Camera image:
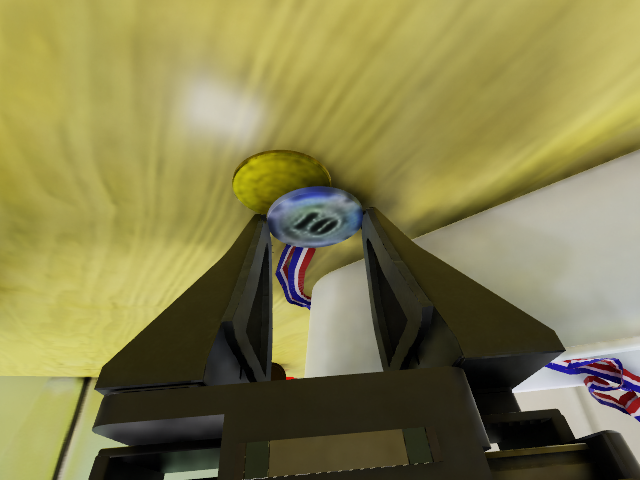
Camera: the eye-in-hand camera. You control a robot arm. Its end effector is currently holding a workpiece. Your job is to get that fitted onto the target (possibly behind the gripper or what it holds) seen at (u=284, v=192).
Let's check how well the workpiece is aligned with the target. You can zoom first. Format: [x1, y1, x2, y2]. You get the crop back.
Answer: [170, 60, 450, 340]
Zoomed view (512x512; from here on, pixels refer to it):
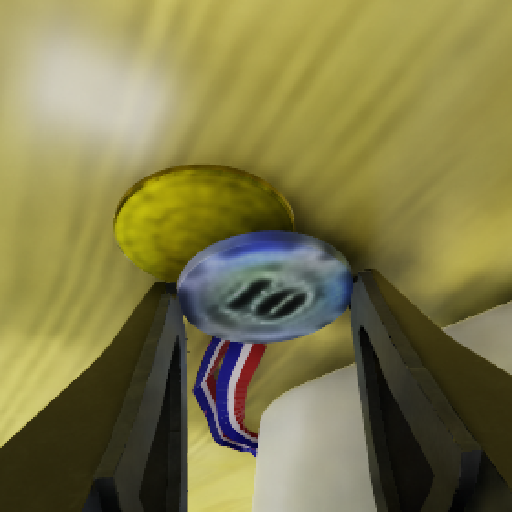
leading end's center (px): (265,288)
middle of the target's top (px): (210,242)
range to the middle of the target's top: 12.4 cm
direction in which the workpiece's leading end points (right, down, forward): [-0.08, -0.85, 0.52]
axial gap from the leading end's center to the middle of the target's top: 1.4 mm
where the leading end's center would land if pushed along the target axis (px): (265,283)

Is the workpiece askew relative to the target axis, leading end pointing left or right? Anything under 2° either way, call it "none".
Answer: none

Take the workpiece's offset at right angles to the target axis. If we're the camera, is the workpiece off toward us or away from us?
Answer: away from us
